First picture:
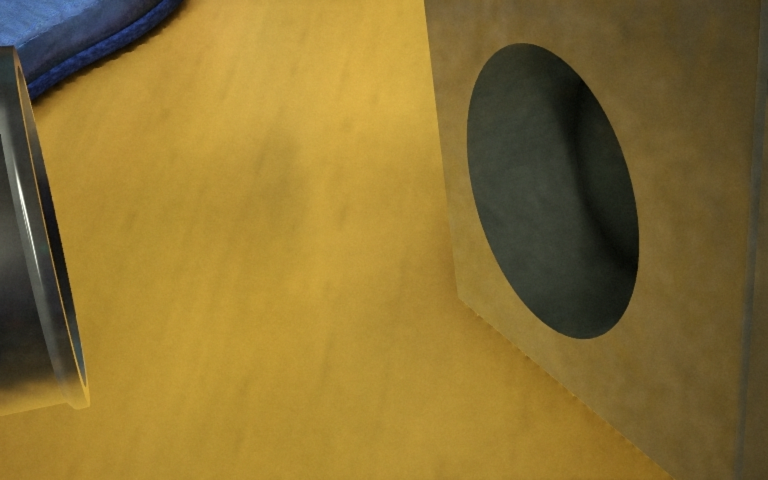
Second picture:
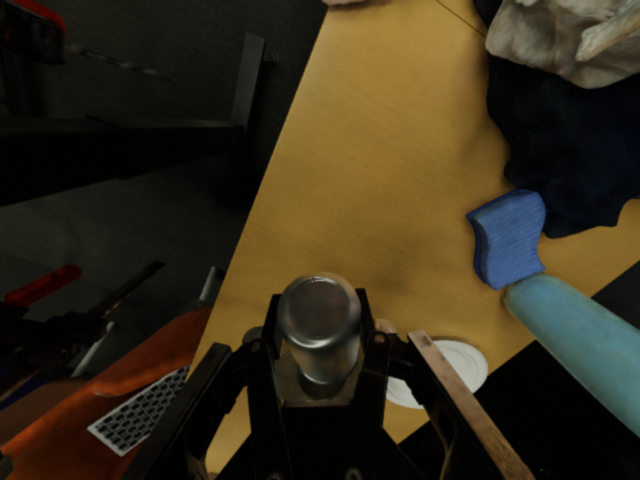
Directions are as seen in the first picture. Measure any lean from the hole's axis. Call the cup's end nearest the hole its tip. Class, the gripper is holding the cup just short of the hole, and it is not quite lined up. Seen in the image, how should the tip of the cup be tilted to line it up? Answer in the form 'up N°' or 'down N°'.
up 4°

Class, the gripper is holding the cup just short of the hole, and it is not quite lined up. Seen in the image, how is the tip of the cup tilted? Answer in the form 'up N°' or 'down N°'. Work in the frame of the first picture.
down 4°

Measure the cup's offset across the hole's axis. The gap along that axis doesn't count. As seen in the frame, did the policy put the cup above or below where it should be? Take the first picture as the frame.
Above

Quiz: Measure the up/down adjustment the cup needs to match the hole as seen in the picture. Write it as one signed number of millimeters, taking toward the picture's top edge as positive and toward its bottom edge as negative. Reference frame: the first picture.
-16.5 mm

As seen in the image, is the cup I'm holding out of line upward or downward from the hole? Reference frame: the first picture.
upward

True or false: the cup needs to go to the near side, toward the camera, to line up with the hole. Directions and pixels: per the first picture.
False

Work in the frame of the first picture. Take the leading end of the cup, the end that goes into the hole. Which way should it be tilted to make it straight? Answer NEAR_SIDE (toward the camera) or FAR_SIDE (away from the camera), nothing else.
NEAR_SIDE

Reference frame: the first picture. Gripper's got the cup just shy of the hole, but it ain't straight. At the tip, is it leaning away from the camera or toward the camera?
Away
